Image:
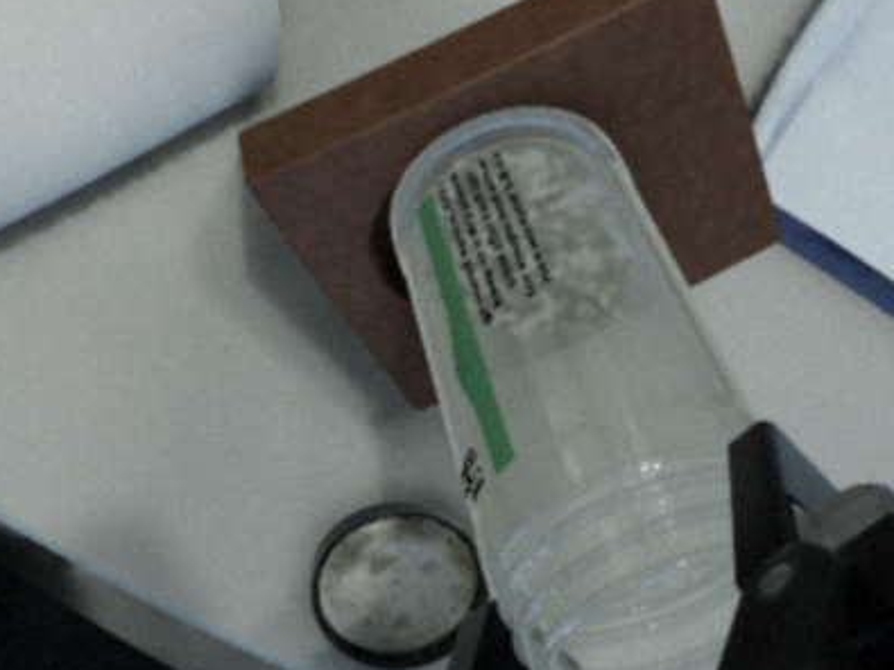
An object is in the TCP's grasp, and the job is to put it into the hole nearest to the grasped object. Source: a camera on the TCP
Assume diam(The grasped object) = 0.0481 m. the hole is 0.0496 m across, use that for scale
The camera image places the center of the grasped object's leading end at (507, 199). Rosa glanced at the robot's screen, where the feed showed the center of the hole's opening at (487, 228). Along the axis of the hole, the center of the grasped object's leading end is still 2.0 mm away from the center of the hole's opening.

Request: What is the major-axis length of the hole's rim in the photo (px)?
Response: 240 px
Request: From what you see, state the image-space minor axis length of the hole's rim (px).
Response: 164 px
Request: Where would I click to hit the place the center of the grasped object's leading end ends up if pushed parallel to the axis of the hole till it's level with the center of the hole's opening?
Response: (504, 193)
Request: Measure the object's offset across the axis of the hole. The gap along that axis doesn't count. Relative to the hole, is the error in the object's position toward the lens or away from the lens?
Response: Toward the lens
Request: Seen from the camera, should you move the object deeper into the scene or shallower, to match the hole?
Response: Deeper
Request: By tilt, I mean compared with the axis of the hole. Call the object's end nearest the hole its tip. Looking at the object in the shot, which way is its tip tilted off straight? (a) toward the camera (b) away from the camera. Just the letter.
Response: b
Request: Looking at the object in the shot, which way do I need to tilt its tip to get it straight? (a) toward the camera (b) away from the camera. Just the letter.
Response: a
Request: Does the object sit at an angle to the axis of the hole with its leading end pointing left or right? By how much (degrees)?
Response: right, 1°
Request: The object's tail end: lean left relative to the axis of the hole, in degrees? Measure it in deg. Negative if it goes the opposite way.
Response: 1
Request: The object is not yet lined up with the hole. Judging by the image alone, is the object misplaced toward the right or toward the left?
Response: Toward the right
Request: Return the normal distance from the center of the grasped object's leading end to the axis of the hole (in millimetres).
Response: 10 mm
